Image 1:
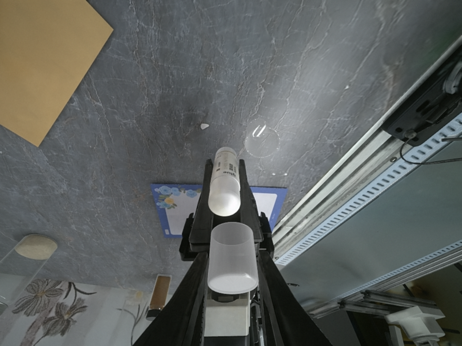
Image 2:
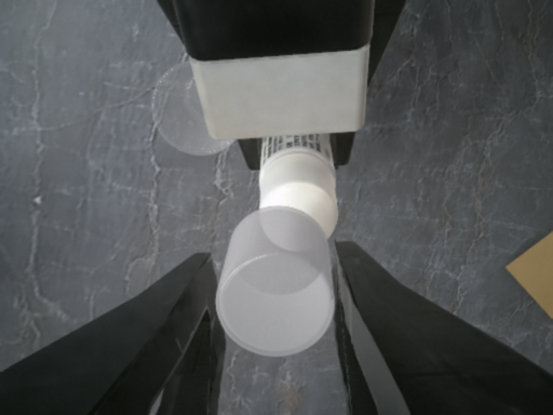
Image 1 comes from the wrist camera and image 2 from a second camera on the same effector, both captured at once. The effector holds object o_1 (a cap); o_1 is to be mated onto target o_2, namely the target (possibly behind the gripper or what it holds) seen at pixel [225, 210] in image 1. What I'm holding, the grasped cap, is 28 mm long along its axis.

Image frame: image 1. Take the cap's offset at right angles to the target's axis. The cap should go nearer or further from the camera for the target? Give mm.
Further, 1.8 mm.
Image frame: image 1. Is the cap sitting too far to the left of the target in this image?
No
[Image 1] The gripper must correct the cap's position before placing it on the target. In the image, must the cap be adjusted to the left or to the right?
To the left
